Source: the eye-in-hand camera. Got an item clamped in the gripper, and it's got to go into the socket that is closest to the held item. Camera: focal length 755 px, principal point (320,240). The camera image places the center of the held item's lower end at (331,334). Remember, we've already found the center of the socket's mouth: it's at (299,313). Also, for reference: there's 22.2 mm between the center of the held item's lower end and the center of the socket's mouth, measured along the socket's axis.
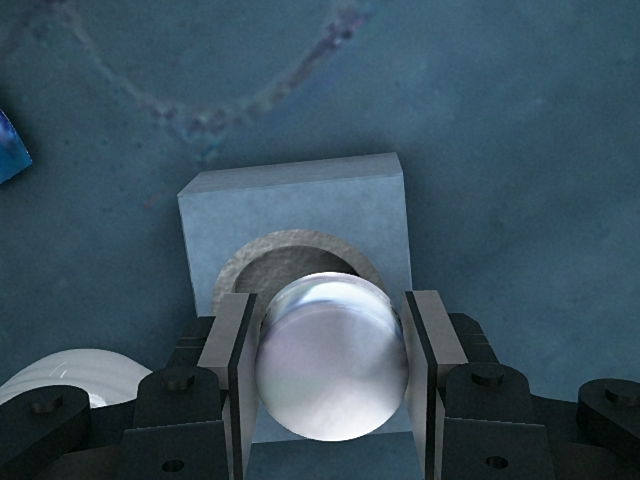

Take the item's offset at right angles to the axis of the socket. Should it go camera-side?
No.

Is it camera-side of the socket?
Yes.

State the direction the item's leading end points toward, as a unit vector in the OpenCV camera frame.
[0.02, -0.31, 0.95]

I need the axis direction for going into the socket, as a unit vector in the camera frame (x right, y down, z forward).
[0.04, -0.27, 0.96]

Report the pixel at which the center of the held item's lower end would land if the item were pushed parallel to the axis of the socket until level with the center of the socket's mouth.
(334,298)

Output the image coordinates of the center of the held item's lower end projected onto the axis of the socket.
(292,350)

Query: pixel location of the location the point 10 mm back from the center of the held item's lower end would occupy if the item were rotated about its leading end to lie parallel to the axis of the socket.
(330,353)
